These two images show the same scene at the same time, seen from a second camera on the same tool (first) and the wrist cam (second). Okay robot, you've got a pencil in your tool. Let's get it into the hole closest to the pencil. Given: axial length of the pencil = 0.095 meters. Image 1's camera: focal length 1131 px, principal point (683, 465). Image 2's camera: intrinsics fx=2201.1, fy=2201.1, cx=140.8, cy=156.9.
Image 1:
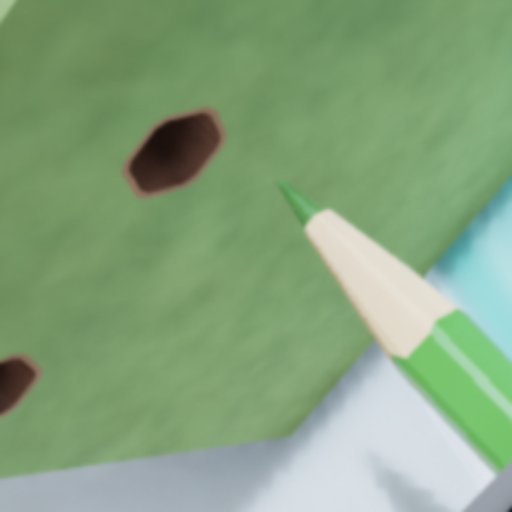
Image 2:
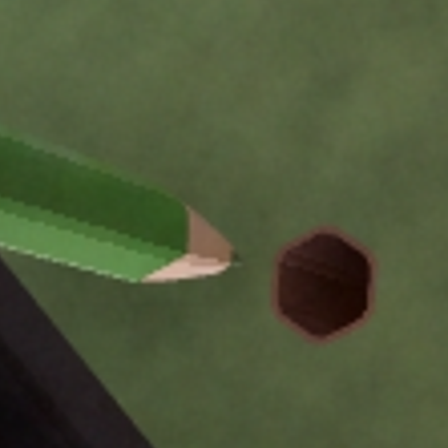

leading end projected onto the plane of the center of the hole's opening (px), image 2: (270, 271)
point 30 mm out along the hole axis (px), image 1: (412, 399)
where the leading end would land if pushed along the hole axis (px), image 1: (226, 125)
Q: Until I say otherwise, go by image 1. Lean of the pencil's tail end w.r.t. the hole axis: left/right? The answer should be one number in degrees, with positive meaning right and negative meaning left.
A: -1
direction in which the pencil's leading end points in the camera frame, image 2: [0.42, 0.16, 0.89]
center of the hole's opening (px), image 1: (176, 153)
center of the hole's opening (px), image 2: (323, 284)
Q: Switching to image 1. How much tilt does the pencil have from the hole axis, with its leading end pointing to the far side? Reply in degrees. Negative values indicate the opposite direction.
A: 0
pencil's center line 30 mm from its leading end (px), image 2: (83, 211)
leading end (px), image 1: (278, 180)
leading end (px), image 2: (239, 262)
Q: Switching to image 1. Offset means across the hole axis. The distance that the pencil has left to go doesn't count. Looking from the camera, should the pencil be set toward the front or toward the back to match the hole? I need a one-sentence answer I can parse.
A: It should be set toward the front.
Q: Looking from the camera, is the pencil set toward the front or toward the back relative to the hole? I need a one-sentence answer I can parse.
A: It is set toward the back.
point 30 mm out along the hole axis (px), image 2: (180, 238)
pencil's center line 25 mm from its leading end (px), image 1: (470, 383)
